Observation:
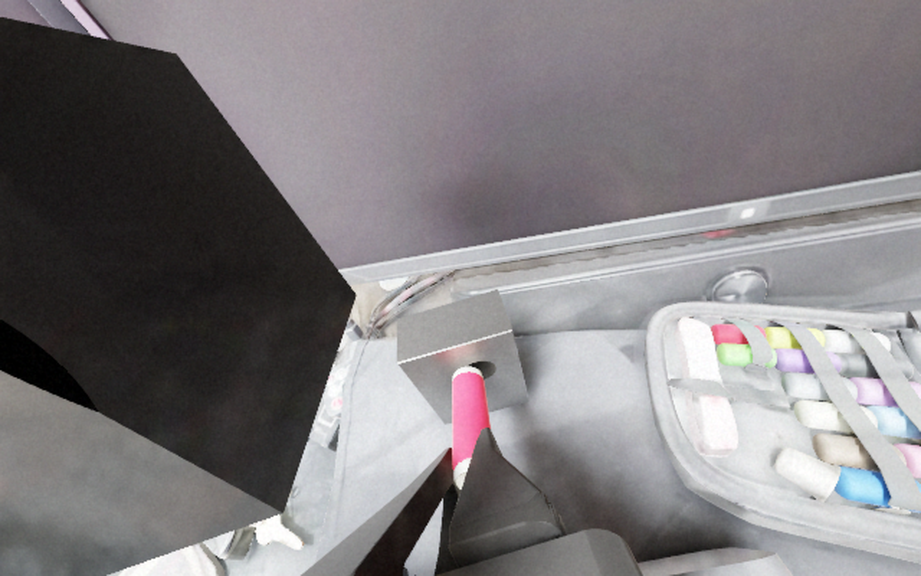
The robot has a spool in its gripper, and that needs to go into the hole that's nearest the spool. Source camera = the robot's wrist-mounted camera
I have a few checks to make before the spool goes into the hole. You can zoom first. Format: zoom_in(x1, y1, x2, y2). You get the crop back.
zoom_in(370, 340, 530, 500)
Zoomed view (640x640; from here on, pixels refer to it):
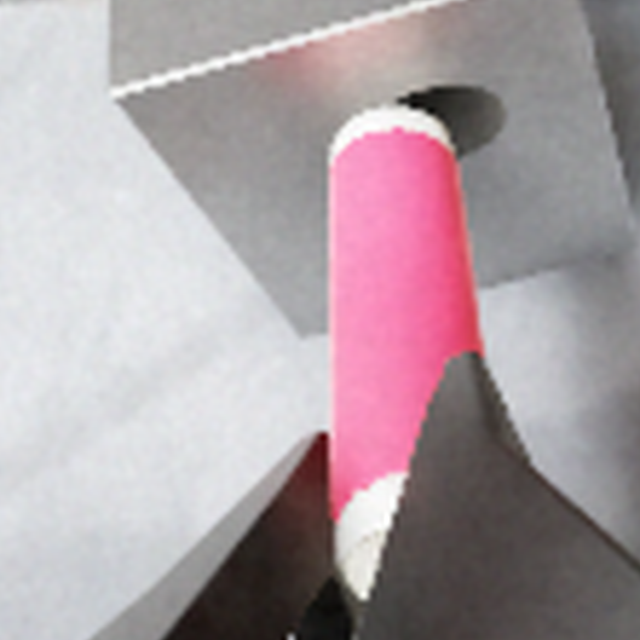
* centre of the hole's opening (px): x=437, y=126
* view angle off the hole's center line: 59°
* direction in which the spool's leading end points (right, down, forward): [-0.03, -0.45, 0.89]
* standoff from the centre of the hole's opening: 5.1 mm
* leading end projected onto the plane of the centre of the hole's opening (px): x=386, y=120
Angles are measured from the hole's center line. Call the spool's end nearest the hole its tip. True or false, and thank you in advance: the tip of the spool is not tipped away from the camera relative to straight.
False
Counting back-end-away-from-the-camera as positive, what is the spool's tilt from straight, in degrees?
-17 degrees
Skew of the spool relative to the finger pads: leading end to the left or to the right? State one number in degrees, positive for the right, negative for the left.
+2
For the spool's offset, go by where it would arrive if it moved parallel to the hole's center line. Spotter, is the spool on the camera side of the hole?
Yes
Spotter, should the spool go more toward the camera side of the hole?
No
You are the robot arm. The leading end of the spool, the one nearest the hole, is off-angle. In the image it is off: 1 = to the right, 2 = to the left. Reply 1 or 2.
1
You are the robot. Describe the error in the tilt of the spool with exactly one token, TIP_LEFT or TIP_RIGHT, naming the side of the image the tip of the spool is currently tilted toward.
TIP_RIGHT
